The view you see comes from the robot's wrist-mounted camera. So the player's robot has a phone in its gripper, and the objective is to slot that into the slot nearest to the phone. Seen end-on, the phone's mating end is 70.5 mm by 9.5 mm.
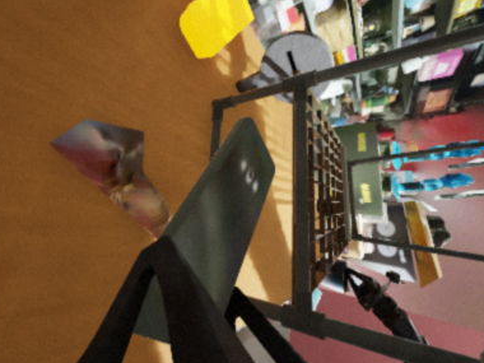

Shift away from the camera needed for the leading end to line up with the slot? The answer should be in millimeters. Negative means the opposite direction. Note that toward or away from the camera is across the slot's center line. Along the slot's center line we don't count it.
18
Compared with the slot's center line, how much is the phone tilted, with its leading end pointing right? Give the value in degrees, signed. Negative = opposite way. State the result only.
2
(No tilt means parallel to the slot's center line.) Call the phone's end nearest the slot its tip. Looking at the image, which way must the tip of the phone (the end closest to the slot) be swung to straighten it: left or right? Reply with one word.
left
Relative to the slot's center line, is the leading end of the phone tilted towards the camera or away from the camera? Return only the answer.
Away
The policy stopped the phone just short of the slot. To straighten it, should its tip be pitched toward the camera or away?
Its tip should be pitched toward the camera.
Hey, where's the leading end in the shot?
[260, 143]
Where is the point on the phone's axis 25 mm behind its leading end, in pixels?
[251, 161]
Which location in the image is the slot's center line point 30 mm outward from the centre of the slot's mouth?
[290, 83]
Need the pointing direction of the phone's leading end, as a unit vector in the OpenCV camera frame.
[0.35, -0.68, 0.65]
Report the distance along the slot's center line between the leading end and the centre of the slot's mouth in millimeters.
Can't tell exactly from this far: about 155 to 191 mm. A closer look would settle it.
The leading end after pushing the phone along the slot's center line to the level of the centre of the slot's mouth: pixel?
[295, 61]
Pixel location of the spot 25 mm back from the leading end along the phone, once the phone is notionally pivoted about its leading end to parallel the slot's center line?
[252, 162]
